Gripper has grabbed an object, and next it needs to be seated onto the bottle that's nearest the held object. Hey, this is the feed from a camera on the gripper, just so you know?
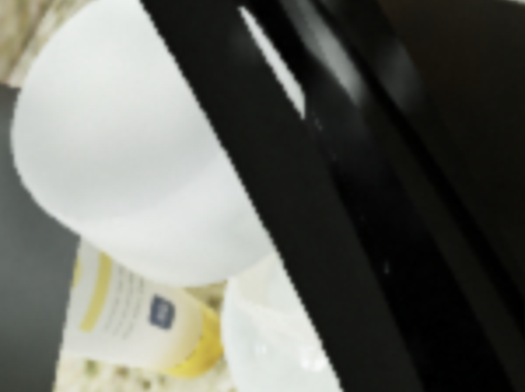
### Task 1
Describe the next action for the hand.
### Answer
It's lined up and straight, so slide it straight on.

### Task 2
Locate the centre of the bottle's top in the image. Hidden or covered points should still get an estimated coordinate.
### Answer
(289, 248)

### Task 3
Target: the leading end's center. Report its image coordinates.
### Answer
(203, 168)

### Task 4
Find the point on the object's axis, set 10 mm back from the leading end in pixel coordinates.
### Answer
(164, 128)

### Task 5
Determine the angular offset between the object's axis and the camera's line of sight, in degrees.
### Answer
37

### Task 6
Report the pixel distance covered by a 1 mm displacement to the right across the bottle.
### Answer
6.4

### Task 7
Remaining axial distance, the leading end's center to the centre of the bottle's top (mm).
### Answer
31.0 mm

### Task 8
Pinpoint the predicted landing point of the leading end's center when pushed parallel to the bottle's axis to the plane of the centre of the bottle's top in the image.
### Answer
(292, 251)

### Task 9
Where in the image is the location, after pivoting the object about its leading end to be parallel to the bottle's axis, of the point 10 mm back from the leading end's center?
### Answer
(163, 129)
